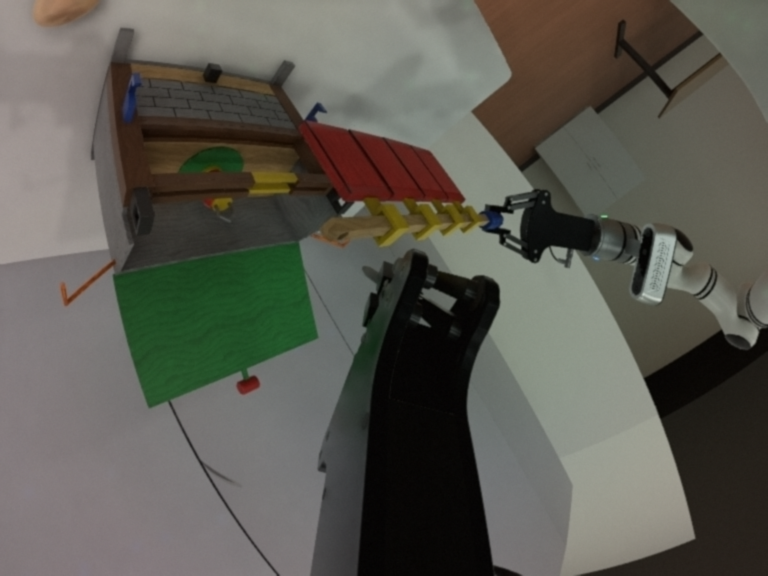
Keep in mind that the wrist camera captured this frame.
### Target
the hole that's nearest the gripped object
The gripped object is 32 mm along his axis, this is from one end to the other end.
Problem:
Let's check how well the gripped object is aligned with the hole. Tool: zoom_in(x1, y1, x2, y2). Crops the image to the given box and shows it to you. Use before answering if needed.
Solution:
zoom_in(320, 200, 420, 300)
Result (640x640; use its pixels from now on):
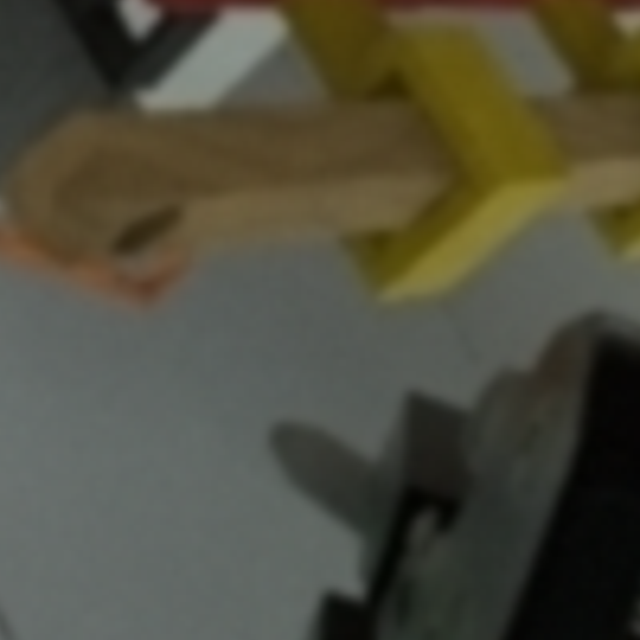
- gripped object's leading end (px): [274, 431]
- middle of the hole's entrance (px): [148, 230]
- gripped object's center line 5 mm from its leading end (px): [321, 465]
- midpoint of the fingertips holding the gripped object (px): [458, 564]
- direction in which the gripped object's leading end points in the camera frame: [-0.72, -0.54, 0.43]
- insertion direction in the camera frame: [-0.52, -0.84, 0.16]
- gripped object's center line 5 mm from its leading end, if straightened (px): [308, 486]
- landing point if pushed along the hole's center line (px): [147, 220]

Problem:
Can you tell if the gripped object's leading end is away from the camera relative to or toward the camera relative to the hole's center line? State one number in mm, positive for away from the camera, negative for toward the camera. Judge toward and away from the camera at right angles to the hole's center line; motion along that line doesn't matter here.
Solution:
-2.0

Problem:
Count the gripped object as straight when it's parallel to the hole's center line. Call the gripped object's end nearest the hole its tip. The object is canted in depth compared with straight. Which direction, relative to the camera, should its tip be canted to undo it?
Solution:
Toward the camera

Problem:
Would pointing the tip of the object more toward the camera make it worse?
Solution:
No
